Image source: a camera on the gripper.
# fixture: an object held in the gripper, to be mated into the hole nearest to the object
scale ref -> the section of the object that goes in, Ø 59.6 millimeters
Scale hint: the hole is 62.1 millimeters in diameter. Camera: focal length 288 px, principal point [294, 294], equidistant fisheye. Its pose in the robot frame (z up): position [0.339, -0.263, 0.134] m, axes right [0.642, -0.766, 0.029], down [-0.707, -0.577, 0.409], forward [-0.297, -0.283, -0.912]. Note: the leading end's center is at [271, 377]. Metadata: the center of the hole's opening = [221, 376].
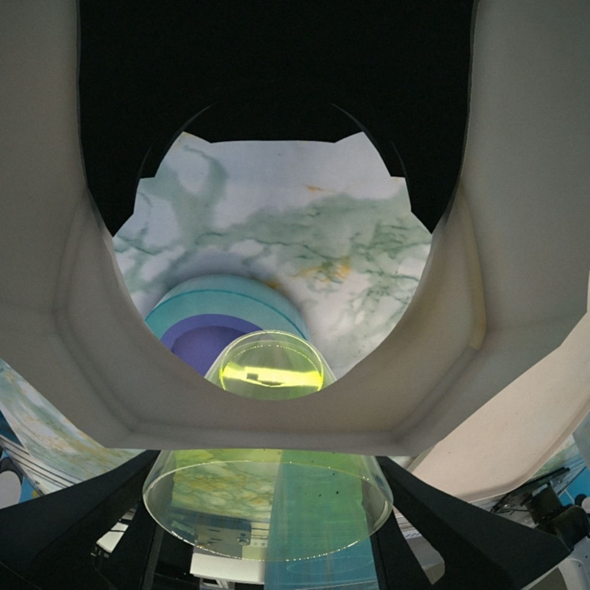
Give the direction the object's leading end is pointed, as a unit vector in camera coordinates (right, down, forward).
[-0.04, -0.34, 0.94]
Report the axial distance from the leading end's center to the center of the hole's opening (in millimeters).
4.4 mm
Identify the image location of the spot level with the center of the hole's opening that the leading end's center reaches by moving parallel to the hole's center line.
[271, 372]
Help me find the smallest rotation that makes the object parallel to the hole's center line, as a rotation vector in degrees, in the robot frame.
[2, -4, 0]
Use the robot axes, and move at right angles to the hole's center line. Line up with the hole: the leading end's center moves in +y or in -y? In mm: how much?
+y, 18.0 mm
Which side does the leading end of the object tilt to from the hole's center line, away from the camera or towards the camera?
away
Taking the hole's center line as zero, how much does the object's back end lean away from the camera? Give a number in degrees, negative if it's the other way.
-5
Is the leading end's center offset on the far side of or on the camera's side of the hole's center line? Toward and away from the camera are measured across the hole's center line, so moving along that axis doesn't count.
camera's side
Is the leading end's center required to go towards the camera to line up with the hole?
no
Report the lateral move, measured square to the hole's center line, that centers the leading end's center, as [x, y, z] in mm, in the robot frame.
[-19.7, 18.0, 0.0]
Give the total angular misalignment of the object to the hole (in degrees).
5 degrees
